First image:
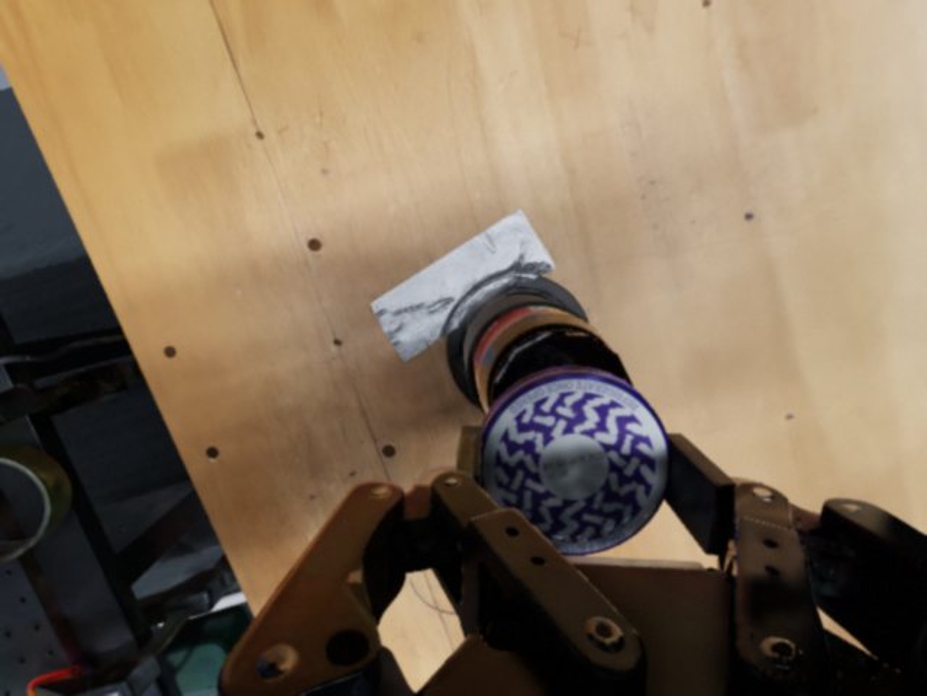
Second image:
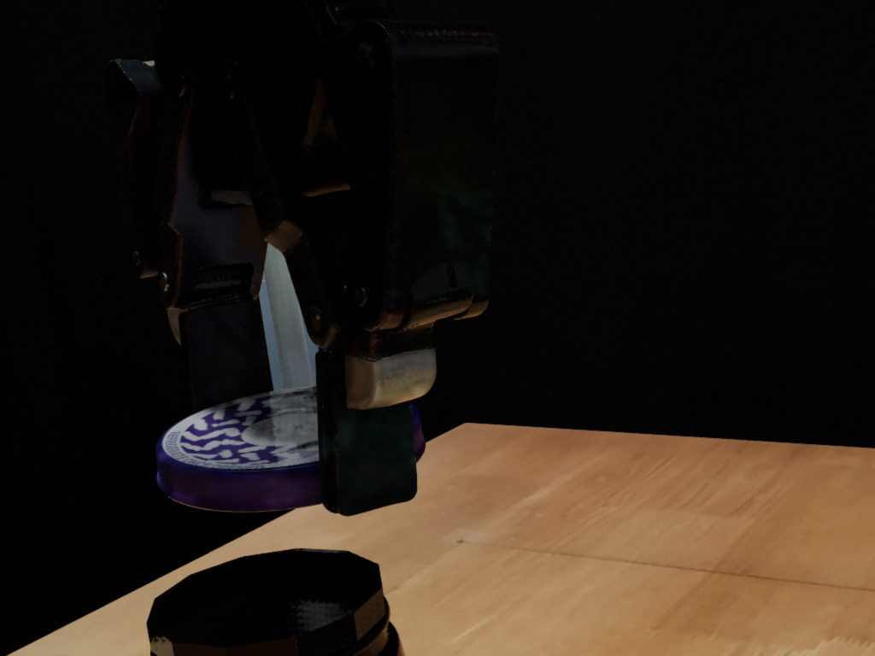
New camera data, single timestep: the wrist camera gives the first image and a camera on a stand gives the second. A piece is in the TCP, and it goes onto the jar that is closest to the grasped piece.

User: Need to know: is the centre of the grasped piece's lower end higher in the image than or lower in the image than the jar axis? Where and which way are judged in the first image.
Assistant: lower

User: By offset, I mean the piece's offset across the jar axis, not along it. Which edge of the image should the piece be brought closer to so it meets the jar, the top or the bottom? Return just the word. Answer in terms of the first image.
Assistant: top

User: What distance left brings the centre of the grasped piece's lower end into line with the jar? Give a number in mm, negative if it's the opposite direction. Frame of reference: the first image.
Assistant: -5.8

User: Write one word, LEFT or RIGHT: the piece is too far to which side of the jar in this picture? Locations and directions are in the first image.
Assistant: LEFT

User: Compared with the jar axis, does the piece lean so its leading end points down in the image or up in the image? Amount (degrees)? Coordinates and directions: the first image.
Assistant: 1° down
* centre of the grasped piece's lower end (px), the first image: [569, 457]
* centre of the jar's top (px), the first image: [564, 403]
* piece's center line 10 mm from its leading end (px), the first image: [574, 469]
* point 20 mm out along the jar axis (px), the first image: [576, 418]
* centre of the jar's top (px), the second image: [266, 592]
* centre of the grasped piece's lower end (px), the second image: [293, 459]
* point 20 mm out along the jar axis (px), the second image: [255, 518]
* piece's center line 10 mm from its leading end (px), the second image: [288, 422]
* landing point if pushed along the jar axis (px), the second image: [311, 585]
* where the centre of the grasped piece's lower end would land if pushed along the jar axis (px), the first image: [550, 425]
